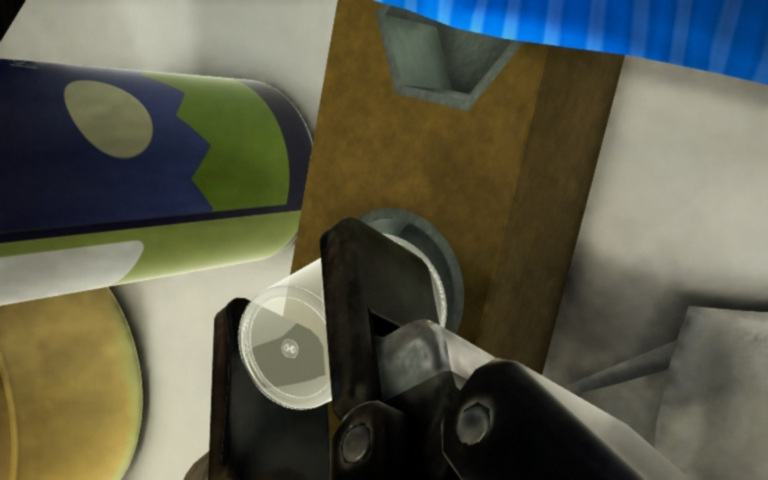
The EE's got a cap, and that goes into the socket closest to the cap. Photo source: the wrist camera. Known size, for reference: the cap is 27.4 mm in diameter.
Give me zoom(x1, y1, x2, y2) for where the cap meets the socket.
zoom(170, 100, 510, 440)
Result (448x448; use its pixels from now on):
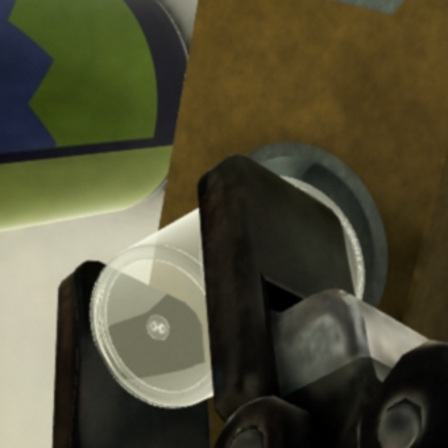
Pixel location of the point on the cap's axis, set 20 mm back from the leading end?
[211, 300]
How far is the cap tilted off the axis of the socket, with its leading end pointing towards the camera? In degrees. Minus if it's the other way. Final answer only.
-5
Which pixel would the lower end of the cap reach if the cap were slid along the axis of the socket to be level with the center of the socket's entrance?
[297, 261]
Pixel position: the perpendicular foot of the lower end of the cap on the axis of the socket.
[275, 254]
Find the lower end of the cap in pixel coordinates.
[280, 266]
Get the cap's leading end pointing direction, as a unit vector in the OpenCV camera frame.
[0.46, -0.16, 0.87]
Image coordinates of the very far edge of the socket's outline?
[222, 268]
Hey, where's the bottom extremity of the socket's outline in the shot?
[317, 340]
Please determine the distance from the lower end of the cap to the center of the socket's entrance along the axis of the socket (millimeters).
4.7
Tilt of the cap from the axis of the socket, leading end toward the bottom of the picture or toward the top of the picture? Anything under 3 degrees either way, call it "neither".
Up
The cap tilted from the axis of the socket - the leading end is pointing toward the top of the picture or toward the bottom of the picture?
Up
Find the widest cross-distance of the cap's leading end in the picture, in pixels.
185
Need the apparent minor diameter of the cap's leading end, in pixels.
158
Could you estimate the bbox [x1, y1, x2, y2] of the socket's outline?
[218, 156, 374, 341]
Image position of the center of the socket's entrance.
[292, 249]
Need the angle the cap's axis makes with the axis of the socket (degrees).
8
